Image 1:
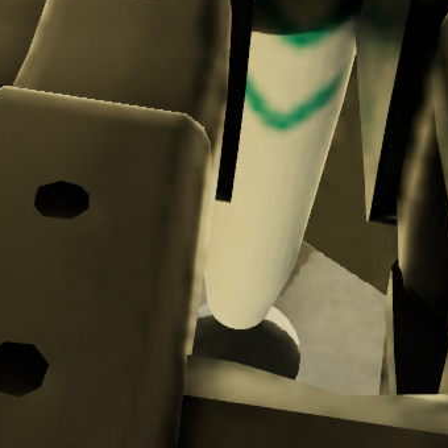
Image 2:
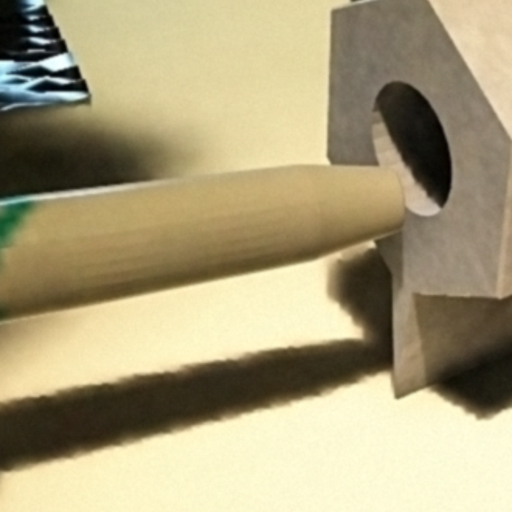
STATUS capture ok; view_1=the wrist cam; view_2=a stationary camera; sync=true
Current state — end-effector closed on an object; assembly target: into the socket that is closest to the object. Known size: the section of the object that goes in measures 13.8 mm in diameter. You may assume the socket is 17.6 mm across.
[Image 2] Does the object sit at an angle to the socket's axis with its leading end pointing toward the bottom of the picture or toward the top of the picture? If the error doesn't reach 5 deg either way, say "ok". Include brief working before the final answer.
Leading end at (394, 199)
30 mm back along its center line: (161, 235)
If it were straight, that would be at (183, 267)
The difference has a component of 36.5 px toward the top of the picture
At about 8.42 px/mm, that's 36.5 / 8.42 = 4.3 mm
Its tail end leans asin(4.3 / 30) = 8° that way, so its leading end points toward the bottom of the picture
Answer: down
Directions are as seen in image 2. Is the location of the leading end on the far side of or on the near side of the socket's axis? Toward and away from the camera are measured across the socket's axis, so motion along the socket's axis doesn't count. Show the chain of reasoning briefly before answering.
Image 2: leading end at (394, 199), socket at (410, 149)
Image 1: leading end at (238, 300), socket at (233, 356)
Let g be the gap along the axis, d the offset away from image 2's camera, and s the offset downward in image 2
s ≈ 5.5 mm
In image 2 it looks 3.9 mm out along the axis: 0.86 g + 0.52 d - 0.01 s = 3.9
In image 1 it looks 2.1 mm across the axis (right is positive): 0.96 d - 0.27 s = 2.1
Solving: g = 2.3 mm, d = 3.7 mm
Answer: far side
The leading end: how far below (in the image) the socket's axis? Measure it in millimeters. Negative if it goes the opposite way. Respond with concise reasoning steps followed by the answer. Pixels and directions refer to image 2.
Leading end at (394, 199), socket at (410, 149)
Gap along the axis ≈ 2.3 mm
Pushed straight in, it lands at (409, 194)
Its miss has a component of 42.7 px toward the bottom of the picture
Scale that way ≈ 7.8 px/mm
Offset = 42.7 / 7.8 = 5.5 mm
Answer: 5.5
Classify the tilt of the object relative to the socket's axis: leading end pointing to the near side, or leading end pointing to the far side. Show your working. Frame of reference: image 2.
If it were straight, the object would be seen about 60° from end-on
It's seen about 70° from end-on
Its tail end leans 70 - 60 = 10° to the far side, so its leading end points to the near side
Answer: near side
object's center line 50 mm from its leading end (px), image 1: (289, 48)
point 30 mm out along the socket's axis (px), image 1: (204, 208)
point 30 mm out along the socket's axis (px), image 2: (198, 213)
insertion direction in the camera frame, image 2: [0.78, -0.27, 0.56]
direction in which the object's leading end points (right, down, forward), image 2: [0.90, -0.15, 0.41]
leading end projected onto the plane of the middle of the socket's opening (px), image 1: (240, 311)
